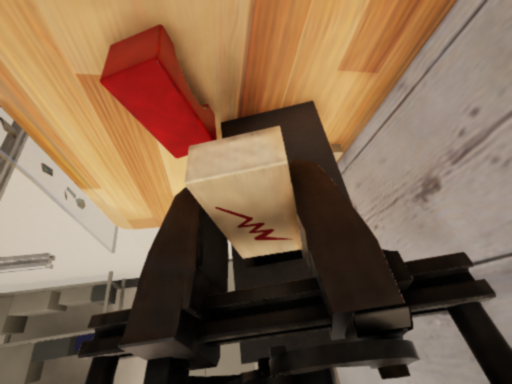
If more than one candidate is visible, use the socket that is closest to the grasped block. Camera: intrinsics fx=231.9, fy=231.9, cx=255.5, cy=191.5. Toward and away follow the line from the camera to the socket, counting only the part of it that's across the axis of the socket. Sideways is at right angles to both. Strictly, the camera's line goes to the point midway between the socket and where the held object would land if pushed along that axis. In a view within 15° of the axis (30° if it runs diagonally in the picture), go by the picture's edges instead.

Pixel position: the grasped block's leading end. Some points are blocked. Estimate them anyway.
(270, 239)
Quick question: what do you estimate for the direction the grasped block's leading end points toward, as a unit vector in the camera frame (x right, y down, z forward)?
[0.21, 0.56, 0.80]
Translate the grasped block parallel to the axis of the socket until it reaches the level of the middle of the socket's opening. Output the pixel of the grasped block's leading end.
(272, 245)
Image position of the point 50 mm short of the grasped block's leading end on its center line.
(244, 176)
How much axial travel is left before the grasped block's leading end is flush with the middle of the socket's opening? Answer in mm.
10.5 mm
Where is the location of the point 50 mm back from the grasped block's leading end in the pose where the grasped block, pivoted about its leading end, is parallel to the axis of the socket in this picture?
(250, 192)
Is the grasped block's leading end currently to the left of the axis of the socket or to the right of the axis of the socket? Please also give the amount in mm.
right, 0.2 mm
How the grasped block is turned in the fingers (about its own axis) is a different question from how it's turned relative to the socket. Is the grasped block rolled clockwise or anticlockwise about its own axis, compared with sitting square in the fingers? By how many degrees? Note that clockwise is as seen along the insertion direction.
clockwise, 2°
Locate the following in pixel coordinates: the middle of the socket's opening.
(272, 245)
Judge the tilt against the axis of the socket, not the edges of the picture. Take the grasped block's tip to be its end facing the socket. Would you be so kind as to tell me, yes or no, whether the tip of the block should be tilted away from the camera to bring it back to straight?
Yes
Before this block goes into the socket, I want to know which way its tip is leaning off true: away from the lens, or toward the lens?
Toward the lens
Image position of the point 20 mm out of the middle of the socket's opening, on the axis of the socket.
(267, 233)
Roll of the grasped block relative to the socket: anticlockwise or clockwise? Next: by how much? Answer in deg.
clockwise, 2°
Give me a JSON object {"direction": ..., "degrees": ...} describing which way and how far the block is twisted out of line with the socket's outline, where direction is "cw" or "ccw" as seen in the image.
{"direction": "cw", "degrees": 2}
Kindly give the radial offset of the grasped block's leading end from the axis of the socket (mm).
0.2 mm
